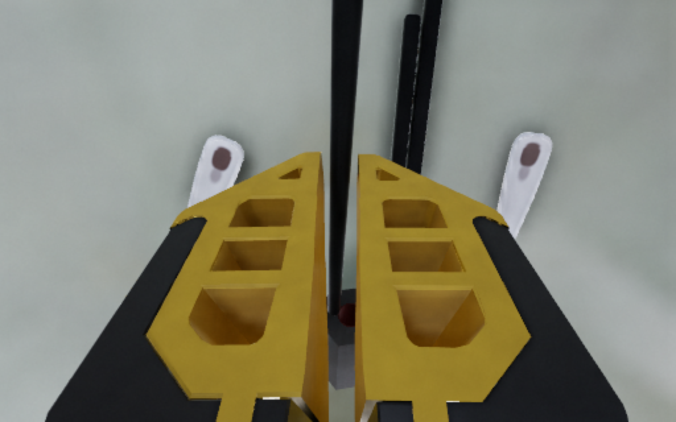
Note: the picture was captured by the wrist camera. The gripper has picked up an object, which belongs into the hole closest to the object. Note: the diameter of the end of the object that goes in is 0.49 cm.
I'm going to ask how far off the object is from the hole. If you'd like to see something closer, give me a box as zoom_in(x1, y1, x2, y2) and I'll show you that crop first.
zoom_in(230, 240, 370, 380)
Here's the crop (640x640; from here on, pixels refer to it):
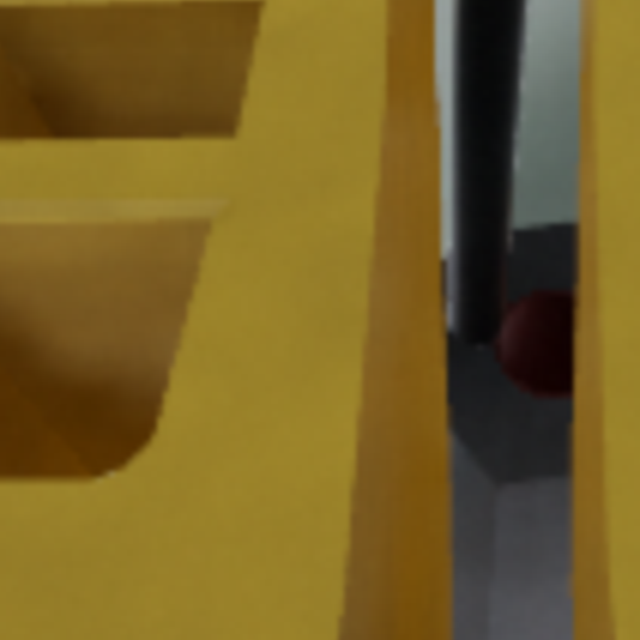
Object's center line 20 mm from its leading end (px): (483, 167)
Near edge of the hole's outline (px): (551, 393)
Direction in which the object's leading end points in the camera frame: [-0.03, 0.77, 0.63]

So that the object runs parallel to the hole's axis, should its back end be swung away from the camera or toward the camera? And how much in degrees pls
Toward, 6°

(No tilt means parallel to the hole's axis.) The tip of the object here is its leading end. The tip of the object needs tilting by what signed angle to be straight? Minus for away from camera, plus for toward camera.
-6°
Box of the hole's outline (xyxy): [499, 294, 608, 393]

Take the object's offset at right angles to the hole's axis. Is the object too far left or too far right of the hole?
left

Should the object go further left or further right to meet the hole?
right
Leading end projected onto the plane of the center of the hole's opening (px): (476, 340)
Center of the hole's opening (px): (553, 343)
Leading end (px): (476, 331)
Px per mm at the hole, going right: 12.3
